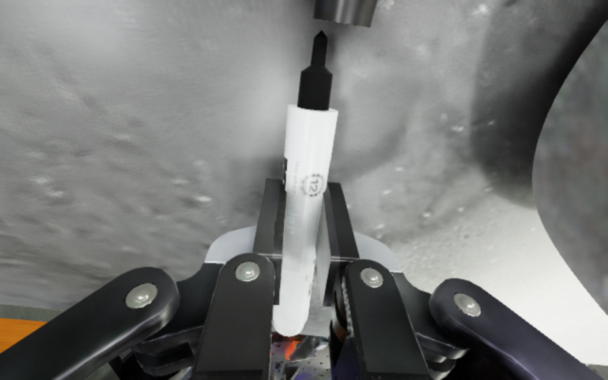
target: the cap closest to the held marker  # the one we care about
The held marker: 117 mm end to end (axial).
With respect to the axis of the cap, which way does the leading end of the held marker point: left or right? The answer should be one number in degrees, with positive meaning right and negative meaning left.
-2

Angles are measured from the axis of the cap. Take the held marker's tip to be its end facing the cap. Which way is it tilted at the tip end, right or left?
left

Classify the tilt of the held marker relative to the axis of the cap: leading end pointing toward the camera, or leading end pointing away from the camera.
Away

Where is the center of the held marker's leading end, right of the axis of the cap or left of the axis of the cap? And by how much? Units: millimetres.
Left, 5.1 mm
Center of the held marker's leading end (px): [321, 29]
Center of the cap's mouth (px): [341, 23]
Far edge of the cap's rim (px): [340, 23]
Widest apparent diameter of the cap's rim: 39 px
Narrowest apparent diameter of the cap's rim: 0 px
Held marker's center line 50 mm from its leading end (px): [303, 192]
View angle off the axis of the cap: 90°
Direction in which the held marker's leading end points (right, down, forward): [0.10, -0.91, -0.41]
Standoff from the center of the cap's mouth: 2.2 mm
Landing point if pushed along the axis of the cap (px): [323, 20]
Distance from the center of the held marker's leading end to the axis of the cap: 5.1 mm
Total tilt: 10°
